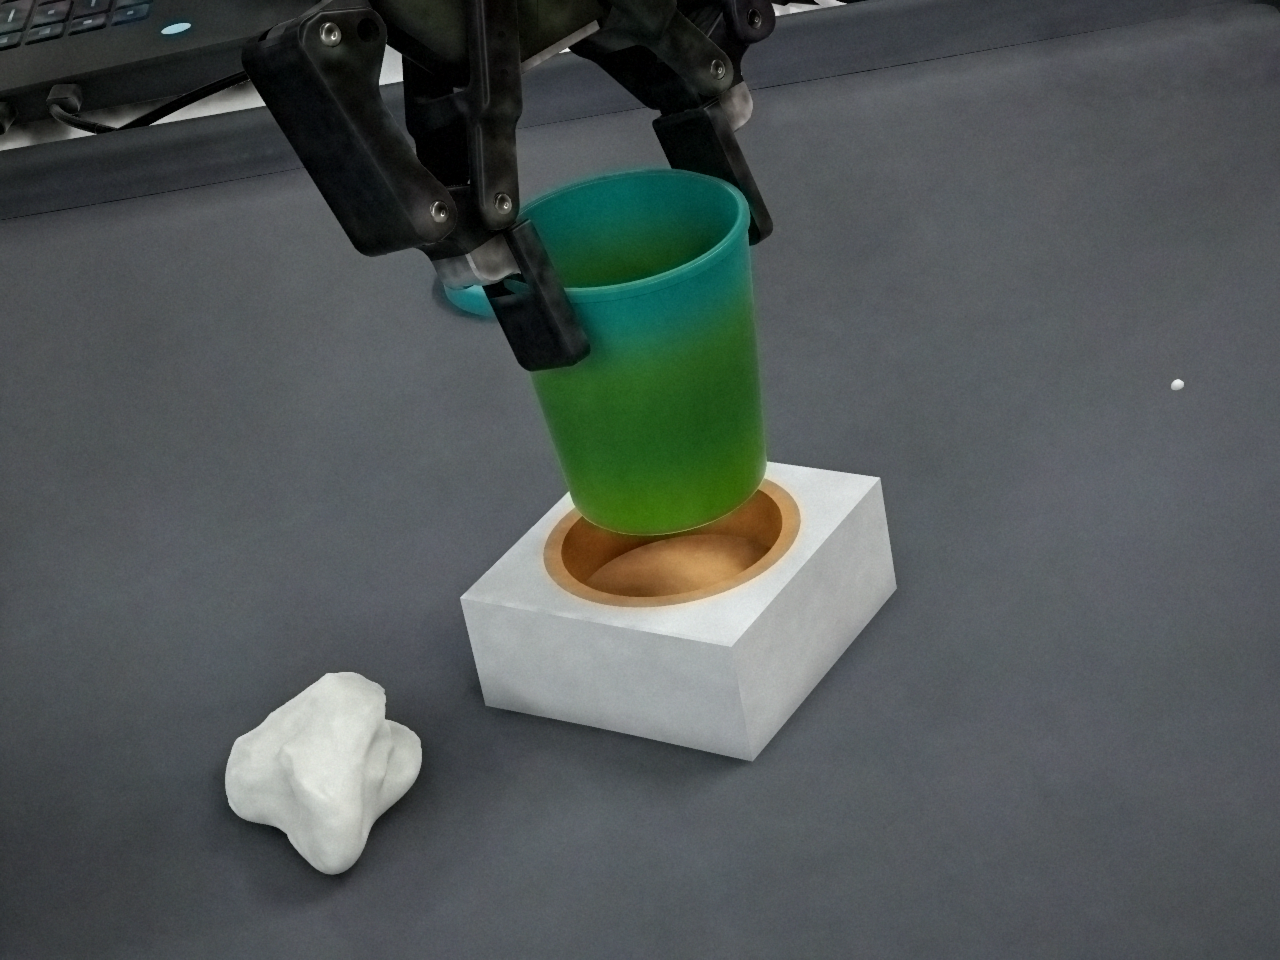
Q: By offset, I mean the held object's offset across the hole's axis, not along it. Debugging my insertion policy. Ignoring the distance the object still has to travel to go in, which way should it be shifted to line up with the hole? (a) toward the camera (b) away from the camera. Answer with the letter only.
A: b
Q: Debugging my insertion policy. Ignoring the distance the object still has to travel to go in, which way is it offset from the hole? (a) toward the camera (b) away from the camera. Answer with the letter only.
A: a
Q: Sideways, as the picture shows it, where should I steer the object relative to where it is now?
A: Further left
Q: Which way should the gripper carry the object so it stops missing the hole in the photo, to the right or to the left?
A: It should carry it to the left.
